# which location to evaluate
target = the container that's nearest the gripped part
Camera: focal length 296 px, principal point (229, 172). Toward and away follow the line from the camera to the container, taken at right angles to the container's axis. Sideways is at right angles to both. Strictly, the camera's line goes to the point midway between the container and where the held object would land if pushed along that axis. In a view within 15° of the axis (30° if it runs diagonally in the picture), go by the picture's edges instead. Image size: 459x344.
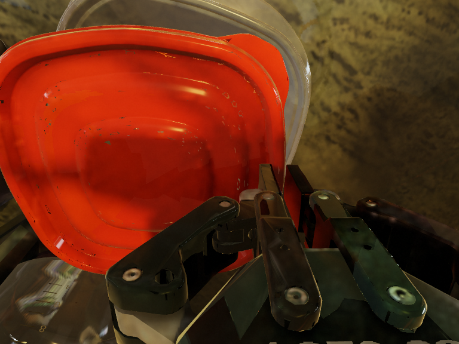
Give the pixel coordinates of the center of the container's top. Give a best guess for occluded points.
(175, 133)
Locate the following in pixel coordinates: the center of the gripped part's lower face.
(154, 172)
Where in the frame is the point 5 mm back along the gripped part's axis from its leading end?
(152, 176)
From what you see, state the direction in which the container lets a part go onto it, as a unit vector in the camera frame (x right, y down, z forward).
[-0.02, -0.41, 0.91]
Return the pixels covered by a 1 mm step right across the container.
1.7
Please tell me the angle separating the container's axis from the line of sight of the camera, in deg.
19
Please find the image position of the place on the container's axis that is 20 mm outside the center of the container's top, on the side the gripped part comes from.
(169, 144)
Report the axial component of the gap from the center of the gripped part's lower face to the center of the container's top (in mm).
18.7
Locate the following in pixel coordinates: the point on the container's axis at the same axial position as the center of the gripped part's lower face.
(170, 143)
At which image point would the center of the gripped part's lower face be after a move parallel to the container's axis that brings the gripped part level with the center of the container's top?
(160, 160)
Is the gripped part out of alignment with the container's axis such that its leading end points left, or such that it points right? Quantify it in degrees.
3° left
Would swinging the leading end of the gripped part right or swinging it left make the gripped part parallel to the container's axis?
Right
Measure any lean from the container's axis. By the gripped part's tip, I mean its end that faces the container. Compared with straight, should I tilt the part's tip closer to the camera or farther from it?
Farther from the camera.
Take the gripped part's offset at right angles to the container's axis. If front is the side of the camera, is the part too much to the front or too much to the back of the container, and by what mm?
Too much to the back, 20.6 mm.
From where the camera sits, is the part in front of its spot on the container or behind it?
behind
